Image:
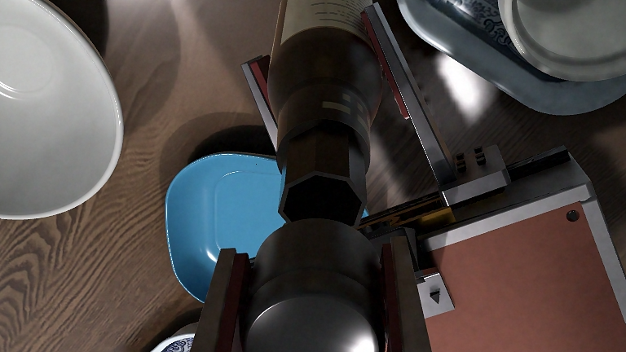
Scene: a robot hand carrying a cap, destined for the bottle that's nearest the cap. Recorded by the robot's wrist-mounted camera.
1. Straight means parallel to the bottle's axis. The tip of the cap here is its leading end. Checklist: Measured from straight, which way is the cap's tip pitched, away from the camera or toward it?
The tip is pitched 9° away from the camera.

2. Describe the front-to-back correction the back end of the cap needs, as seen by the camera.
Leaning away from the camera

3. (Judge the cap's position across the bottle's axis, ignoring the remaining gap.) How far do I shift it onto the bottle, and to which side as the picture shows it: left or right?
0.8 mm to the right

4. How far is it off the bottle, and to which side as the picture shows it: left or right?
0.8 mm to the left

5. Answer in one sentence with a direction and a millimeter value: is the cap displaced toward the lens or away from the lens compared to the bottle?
It is displaced 4.3 mm toward the lens.

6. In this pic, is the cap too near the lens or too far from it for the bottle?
Too near

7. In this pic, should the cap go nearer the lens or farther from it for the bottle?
Farther
